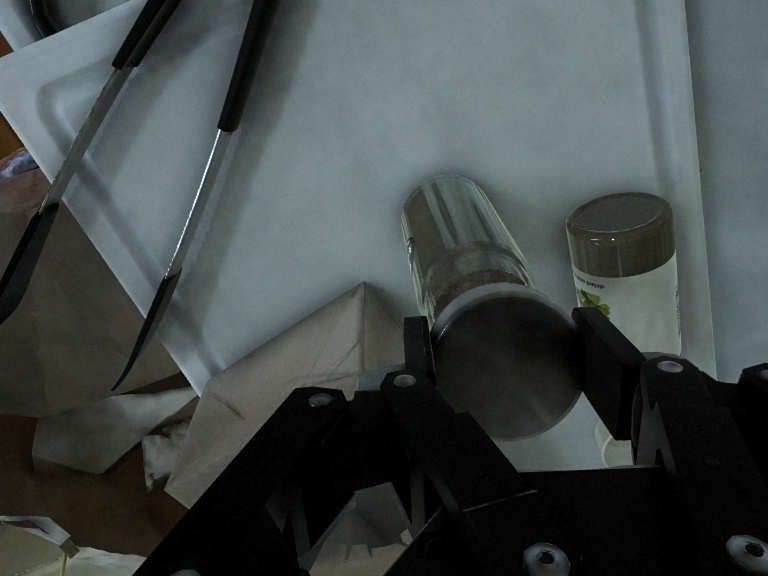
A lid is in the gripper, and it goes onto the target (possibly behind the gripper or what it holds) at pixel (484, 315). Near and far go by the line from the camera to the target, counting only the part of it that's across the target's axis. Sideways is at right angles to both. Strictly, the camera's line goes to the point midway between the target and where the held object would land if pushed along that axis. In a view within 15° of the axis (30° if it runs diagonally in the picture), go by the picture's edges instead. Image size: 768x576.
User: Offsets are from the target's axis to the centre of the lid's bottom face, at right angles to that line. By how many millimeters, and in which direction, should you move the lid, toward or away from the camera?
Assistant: 2.4 mm away from the camera
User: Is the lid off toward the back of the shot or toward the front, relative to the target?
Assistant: Toward the front
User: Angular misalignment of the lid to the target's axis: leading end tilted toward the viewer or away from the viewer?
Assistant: away
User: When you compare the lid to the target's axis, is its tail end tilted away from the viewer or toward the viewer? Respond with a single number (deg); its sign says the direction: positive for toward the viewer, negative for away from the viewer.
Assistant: 19
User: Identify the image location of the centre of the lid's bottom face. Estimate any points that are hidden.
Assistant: (499, 355)
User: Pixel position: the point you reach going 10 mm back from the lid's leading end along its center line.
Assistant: (506, 365)
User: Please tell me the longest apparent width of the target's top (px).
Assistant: 114
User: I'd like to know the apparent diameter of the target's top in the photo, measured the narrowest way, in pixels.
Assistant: 93
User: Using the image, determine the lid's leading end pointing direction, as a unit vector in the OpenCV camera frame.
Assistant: [0.01, -0.18, 0.98]
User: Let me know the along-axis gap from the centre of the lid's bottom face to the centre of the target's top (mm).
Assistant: 26.4
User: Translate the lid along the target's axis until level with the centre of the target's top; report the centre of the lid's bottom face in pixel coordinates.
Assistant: (481, 309)
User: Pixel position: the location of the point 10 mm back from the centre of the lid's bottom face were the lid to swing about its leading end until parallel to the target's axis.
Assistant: (508, 375)
